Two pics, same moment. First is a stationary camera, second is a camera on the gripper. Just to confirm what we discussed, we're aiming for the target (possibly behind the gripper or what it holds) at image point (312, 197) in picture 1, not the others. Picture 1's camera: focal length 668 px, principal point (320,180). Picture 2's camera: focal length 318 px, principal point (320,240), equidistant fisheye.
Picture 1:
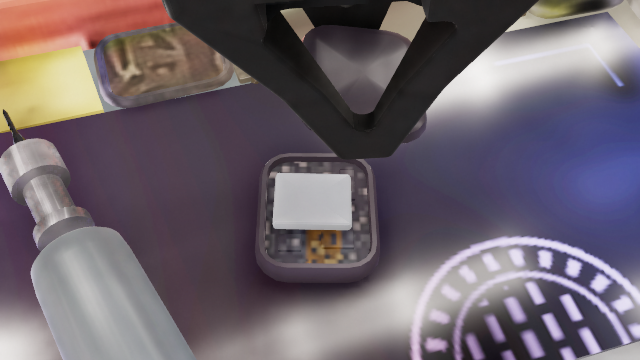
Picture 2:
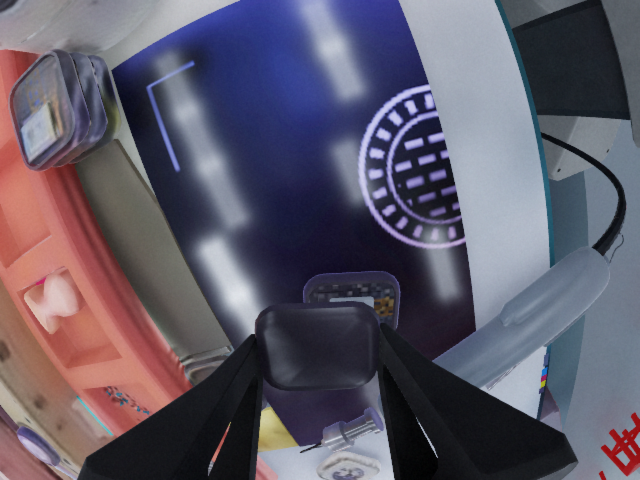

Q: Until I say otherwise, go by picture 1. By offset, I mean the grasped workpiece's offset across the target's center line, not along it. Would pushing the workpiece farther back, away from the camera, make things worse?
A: Yes

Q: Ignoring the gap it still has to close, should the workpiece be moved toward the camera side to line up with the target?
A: Yes

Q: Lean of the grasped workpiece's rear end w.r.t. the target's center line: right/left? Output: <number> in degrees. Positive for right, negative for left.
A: +6

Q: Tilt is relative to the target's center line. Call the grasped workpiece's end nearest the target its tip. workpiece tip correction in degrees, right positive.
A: 6
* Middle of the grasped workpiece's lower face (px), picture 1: (360,84)
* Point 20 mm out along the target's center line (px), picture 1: (313,157)
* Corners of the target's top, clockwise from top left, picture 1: (275,170), (351,172), (352,226), (271,224)
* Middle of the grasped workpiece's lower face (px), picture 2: (318,347)
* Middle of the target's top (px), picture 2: (351,322)
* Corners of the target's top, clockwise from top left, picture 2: (329,300), (375,298), (372,341), (330,343)
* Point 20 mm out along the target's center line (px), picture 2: (357,349)
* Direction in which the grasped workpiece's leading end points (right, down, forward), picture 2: [-0.02, -0.23, 0.97]
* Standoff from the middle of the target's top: 33.6 mm
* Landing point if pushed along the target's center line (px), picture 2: (317,299)
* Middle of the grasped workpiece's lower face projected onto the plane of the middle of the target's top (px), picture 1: (353,158)
